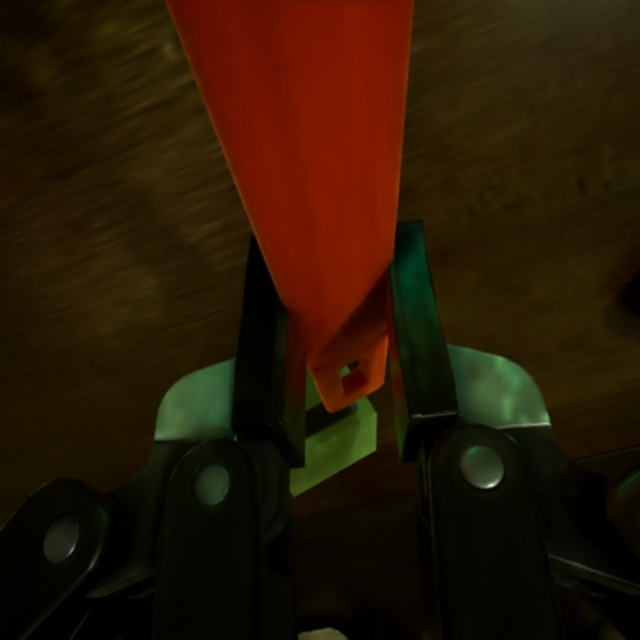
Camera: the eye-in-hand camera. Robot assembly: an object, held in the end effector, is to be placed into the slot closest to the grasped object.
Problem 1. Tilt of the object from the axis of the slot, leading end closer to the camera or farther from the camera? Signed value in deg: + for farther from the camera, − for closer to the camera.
8
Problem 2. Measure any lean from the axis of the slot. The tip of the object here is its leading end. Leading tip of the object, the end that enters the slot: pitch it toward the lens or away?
Toward the lens
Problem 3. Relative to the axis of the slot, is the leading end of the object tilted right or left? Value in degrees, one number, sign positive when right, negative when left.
2
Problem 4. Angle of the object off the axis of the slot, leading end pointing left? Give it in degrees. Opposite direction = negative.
-2
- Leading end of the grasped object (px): (353, 393)
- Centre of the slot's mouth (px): (320, 416)
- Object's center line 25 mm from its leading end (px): (349, 371)
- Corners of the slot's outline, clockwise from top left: (287, 422), (342, 393), (353, 411), (297, 442)
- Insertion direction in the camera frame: [0.10, 0.52, 0.85]
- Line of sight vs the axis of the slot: 20°
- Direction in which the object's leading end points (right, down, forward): [0.11, 0.39, 0.92]
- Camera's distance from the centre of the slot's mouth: 16.5 cm
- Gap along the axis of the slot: 18.8 mm
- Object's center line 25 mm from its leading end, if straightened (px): (350, 358)
